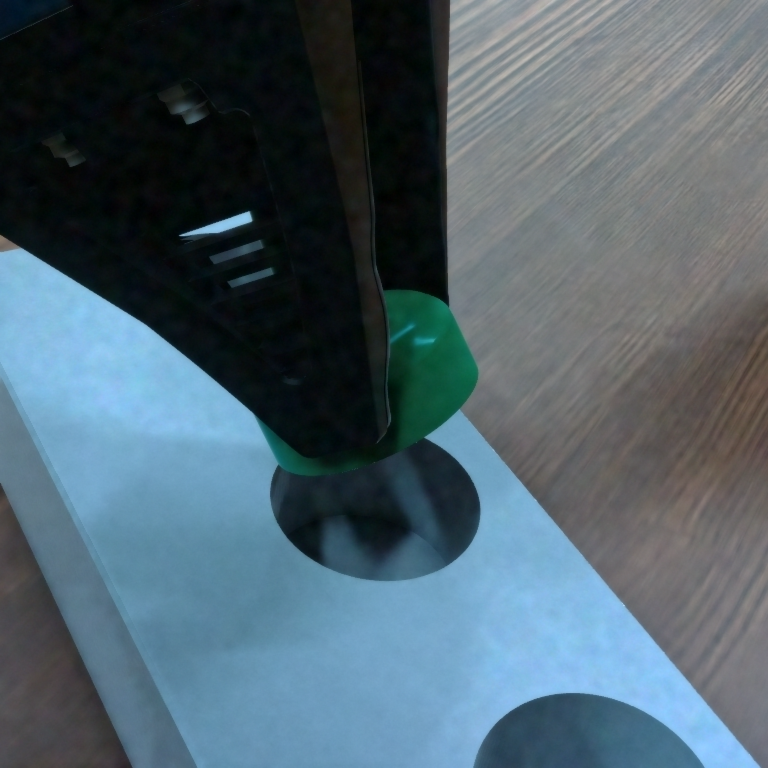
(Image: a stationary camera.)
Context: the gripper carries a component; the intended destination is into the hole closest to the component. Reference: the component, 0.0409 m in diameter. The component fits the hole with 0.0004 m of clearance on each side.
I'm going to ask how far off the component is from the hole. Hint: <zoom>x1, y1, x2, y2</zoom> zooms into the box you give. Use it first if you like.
<zoom>140, 210, 610, 680</zoom>
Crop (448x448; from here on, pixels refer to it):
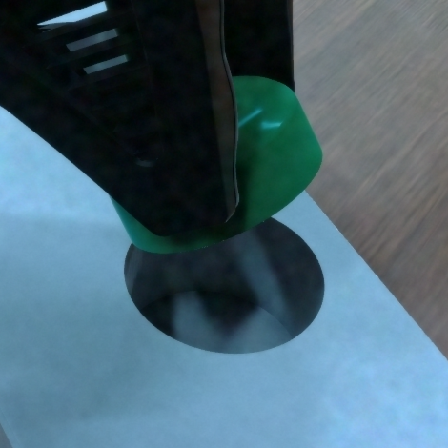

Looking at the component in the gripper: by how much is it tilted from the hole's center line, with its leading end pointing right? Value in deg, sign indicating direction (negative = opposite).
32

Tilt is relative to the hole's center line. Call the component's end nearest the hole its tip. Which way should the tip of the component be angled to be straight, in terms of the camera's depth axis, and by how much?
Away from the camera, 14°

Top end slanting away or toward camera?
away

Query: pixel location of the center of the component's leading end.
(224, 191)

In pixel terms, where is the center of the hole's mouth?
(225, 274)

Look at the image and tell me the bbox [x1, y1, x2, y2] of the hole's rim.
[123, 204, 324, 353]

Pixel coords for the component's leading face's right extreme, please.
(323, 157)

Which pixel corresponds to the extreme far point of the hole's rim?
(236, 206)

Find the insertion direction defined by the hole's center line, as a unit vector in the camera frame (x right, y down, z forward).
[-0.13, 0.74, 0.66]

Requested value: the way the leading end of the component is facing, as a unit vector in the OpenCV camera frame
[0.40, 0.83, 0.39]

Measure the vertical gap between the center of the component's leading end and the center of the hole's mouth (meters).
0.023 m

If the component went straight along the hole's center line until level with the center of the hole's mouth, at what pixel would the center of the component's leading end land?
(211, 272)
